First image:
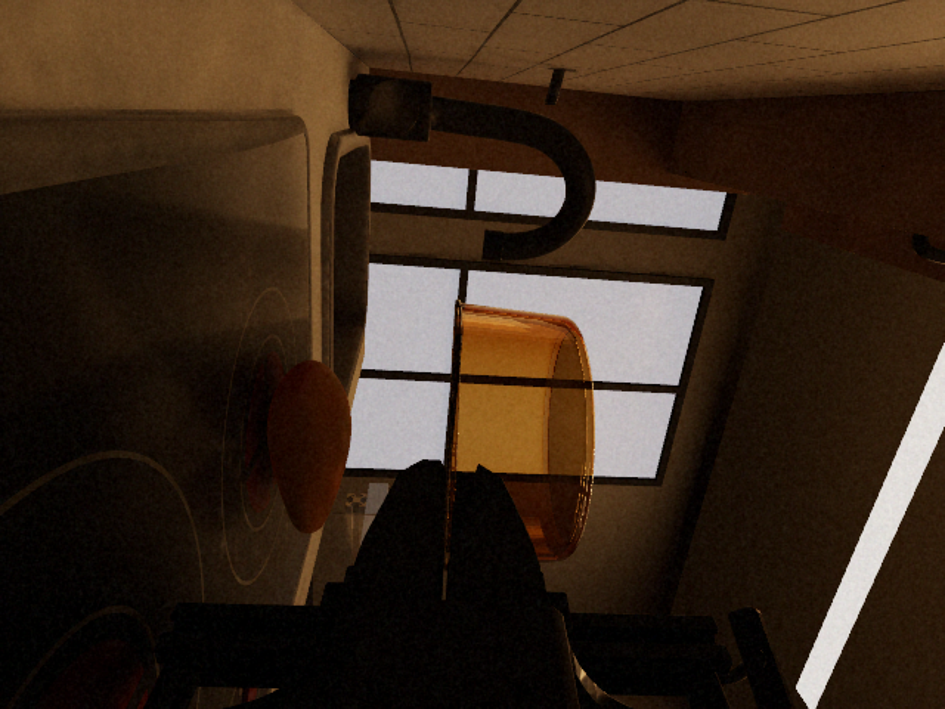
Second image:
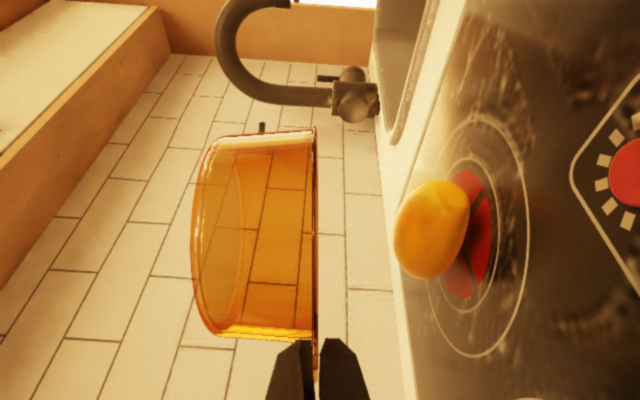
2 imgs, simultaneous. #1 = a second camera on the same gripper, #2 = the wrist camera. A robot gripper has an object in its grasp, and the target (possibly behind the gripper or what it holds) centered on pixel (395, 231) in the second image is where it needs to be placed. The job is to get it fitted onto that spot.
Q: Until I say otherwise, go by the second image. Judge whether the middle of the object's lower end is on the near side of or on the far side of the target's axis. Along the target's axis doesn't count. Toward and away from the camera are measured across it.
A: Far side
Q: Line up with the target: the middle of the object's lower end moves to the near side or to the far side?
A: Near side
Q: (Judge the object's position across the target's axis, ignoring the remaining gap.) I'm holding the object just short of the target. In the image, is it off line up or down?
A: down
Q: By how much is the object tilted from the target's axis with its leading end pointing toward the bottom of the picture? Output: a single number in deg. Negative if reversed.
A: -4
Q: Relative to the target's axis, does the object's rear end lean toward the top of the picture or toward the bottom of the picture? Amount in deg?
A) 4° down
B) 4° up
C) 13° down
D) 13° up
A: A
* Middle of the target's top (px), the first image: (350, 434)
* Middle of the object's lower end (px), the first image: (449, 431)
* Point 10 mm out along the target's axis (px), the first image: (381, 435)
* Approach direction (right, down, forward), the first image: [-0.99, -0.06, -0.11]
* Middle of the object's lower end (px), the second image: (316, 233)
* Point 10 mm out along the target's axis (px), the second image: (370, 229)
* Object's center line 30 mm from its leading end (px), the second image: (242, 233)
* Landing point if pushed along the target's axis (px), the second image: (394, 238)
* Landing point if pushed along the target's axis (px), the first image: (350, 426)
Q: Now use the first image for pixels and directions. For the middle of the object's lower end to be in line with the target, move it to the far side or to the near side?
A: Far side
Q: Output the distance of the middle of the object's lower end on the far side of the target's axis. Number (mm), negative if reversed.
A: -3
